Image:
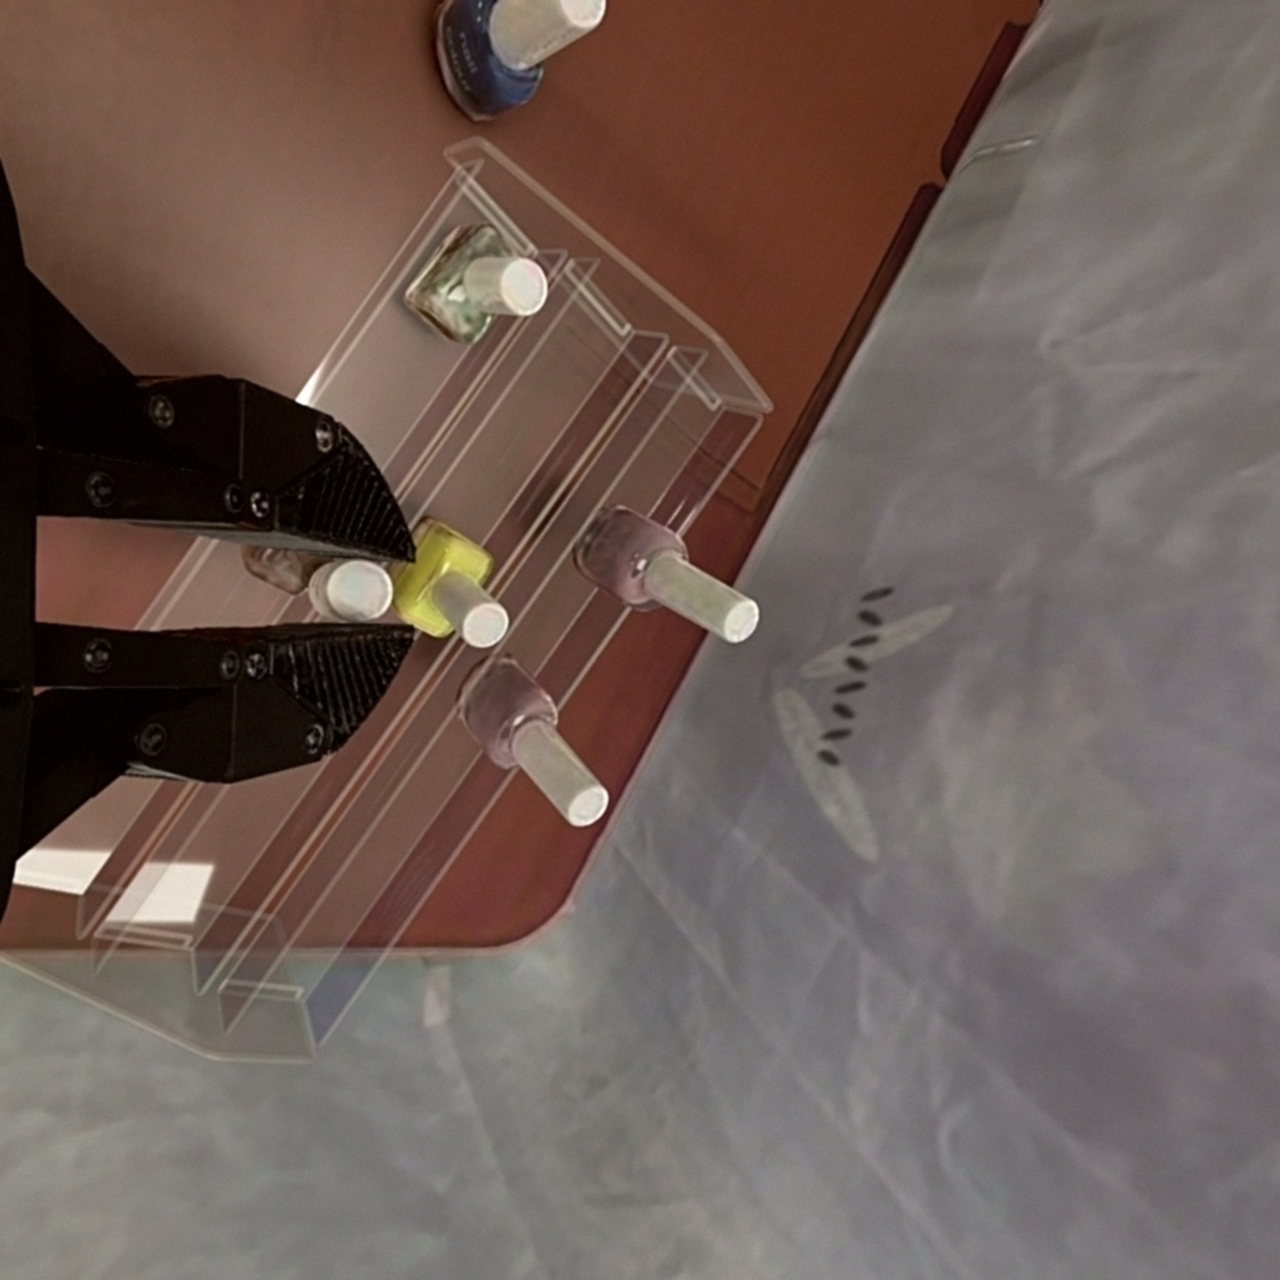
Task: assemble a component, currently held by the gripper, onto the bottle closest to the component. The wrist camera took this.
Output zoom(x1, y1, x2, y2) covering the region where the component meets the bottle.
zoom(230, 490, 450, 710)
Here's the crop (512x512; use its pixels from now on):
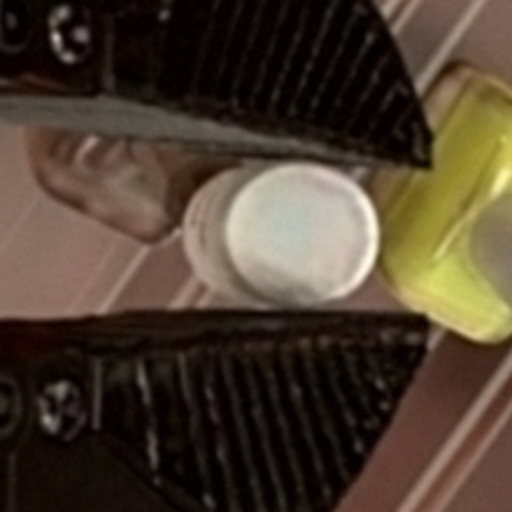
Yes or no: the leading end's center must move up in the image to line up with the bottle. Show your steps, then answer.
Leading end at (256, 235), bottle at (213, 199)
Gap along the axis ≈ 23.6 mm
Pushed straight on, it lands at (216, 174)
Its miss has a component of 24.0 px up in the image
Scale that way ≈ 7.3 px/mm
Offset = 24.0 / 7.3 = 3.3 mm
Answer: no
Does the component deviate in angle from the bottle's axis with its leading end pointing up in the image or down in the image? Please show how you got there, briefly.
Leading end at (256, 235)
30 mm back along its center line: (302, 234)
If it were straight, that would be at (319, 330)
The difference has a component of 90.3 px up in the image
At about 8.77 px/mm, that's 90.3 / 8.77 = 10.3 mm
Its back end leans asin(10.3 / 30) = 20° that way, so its leading end points down in the image
Answer: down
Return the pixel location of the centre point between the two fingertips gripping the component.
(327, 236)
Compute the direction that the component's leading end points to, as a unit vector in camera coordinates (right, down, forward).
[-0.52, -0.06, 0.85]
